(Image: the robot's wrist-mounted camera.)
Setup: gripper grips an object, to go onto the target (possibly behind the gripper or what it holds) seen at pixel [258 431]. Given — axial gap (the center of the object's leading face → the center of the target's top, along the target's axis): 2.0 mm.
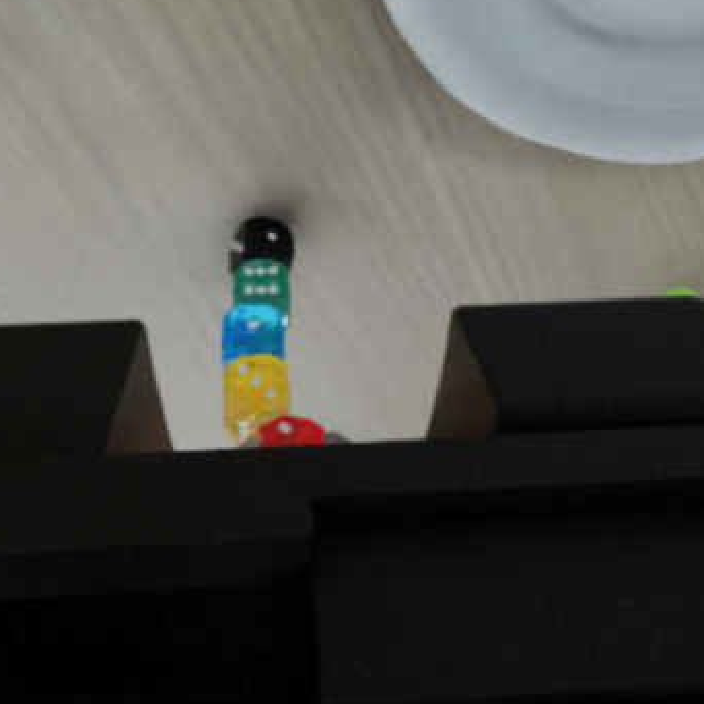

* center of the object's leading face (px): (289, 438)
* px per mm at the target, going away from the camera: 2.6
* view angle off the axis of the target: 61 degrees
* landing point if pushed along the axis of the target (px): (288, 428)
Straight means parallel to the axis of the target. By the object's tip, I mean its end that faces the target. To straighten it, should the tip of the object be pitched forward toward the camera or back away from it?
The tip should be pitched forward toward the camera.
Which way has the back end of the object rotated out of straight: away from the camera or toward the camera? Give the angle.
Toward the camera, 12°
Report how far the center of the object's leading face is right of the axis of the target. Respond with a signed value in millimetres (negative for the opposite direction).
6.4
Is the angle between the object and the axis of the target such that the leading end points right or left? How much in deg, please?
right, 1 degree
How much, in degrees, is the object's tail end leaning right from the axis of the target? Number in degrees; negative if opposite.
-1
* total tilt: 12 degrees
